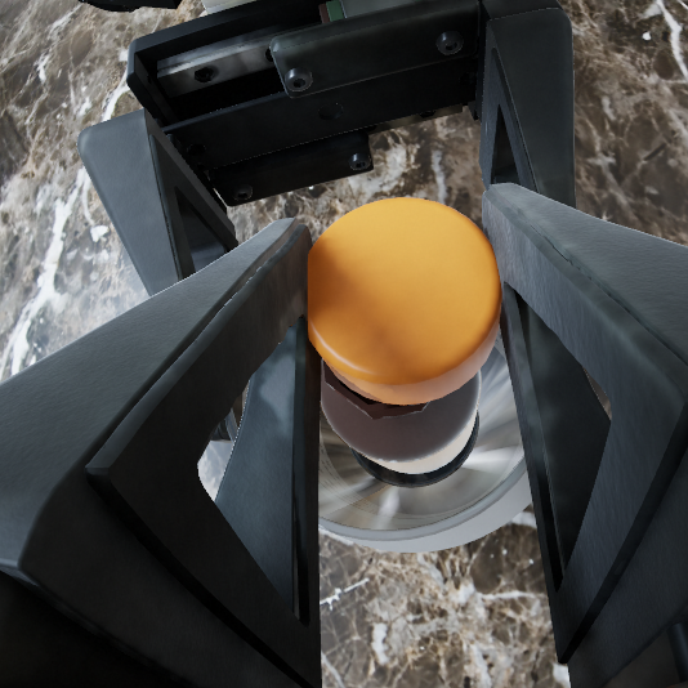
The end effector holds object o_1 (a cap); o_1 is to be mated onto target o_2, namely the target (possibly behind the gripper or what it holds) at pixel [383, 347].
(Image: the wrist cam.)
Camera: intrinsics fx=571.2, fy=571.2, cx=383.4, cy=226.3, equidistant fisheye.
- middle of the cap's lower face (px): (406, 314)
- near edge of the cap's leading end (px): (436, 399)
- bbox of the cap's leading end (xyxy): [315, 234, 499, 405]
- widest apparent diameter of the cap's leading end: 184 px
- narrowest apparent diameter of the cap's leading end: 168 px
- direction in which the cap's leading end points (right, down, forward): [0.14, 0.52, 0.84]
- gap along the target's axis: 16 mm
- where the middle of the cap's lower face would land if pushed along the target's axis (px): (412, 340)
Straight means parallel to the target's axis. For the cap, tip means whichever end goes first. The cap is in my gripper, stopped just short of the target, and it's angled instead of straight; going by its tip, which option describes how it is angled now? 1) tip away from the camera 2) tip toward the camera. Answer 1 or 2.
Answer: 2
